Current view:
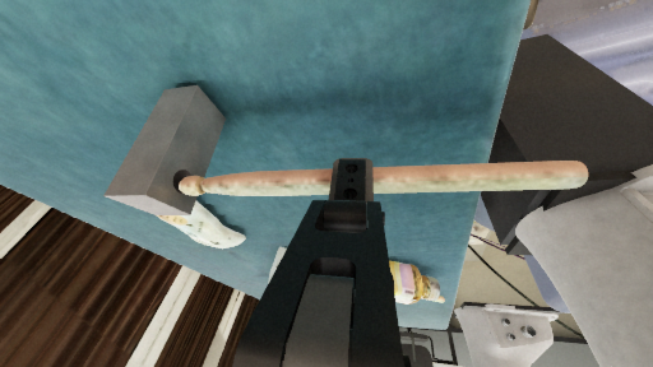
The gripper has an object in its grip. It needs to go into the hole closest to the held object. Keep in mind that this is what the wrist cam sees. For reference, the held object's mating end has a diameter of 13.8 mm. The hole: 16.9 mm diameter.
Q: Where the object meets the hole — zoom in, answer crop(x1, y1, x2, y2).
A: crop(120, 130, 250, 260)
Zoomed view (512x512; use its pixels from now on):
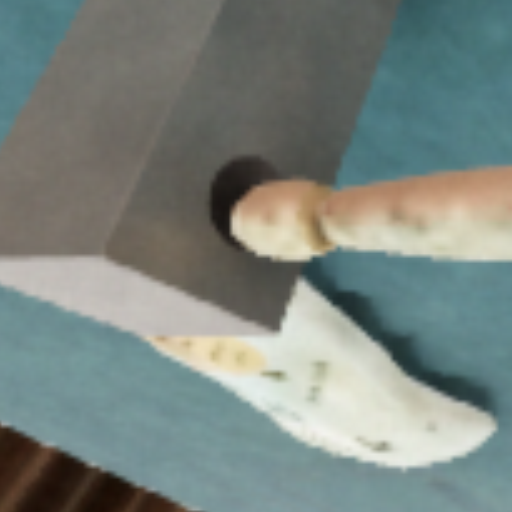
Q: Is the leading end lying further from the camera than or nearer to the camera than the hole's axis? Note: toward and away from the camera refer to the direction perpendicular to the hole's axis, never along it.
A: nearer
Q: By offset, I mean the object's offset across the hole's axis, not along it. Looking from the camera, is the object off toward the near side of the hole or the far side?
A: Near side
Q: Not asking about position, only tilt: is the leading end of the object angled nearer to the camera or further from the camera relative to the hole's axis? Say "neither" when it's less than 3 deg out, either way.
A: nearer
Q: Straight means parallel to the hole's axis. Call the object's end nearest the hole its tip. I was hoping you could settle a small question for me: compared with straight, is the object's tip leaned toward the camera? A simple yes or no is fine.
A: Yes
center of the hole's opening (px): (251, 203)
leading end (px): (237, 221)
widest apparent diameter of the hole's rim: 95 px
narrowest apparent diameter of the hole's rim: 80 px
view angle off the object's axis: 49 deg
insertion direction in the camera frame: [-0.98, 0.02, 0.22]
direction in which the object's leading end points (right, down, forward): [-0.99, 0.03, 0.14]
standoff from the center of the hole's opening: 2 mm
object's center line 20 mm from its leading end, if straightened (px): (337, 218)
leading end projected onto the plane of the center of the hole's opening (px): (227, 221)
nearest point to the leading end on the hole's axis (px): (260, 203)
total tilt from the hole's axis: 5 deg
